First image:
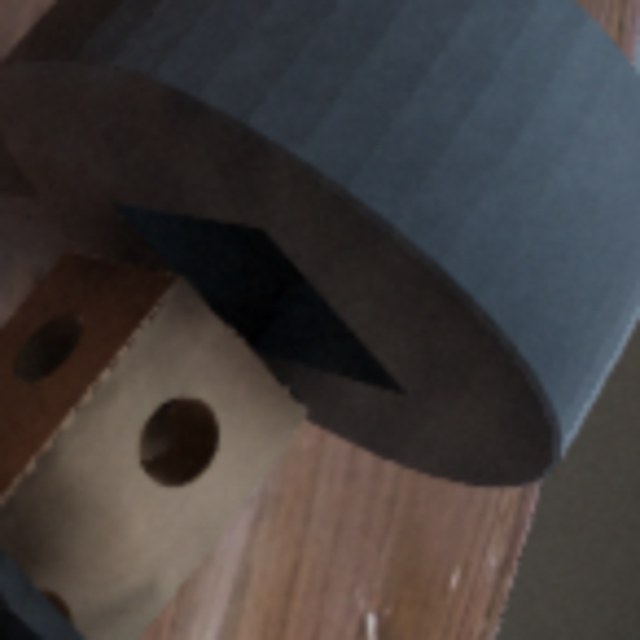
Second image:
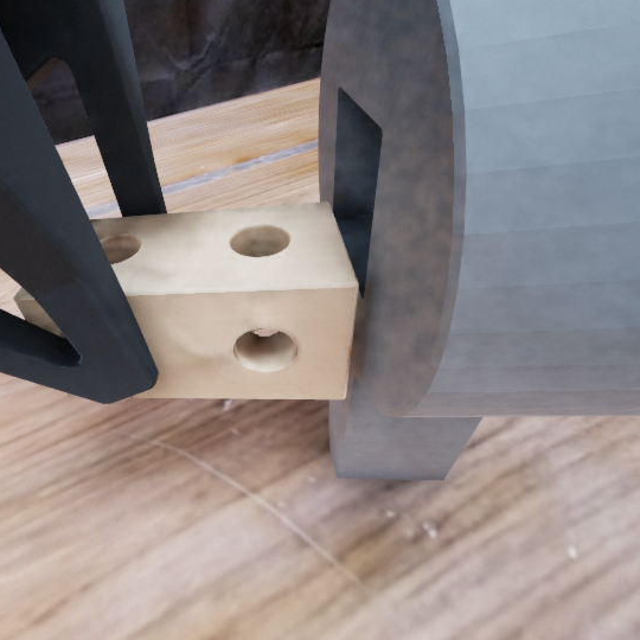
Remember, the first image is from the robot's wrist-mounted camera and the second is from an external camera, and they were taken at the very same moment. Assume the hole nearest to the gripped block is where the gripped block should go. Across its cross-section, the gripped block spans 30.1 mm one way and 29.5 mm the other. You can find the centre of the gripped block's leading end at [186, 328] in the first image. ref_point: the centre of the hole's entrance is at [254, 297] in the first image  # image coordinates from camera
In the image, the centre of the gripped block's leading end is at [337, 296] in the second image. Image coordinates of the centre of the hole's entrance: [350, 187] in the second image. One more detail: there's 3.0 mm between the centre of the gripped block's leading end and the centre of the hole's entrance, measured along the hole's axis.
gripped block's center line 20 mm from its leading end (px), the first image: [96, 442]
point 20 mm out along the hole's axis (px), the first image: [155, 429]
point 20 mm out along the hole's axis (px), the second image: [247, 198]
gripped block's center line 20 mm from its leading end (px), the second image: [241, 299]
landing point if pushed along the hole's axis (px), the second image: [352, 295]
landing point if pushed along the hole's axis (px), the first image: [198, 311]

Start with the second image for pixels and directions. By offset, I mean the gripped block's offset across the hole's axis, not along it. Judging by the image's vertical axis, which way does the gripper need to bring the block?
Up

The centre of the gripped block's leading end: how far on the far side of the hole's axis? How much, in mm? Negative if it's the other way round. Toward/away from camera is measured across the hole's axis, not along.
5

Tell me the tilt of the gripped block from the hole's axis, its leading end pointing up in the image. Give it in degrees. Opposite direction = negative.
-1

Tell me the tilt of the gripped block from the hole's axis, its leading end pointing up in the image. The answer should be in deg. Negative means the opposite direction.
-1
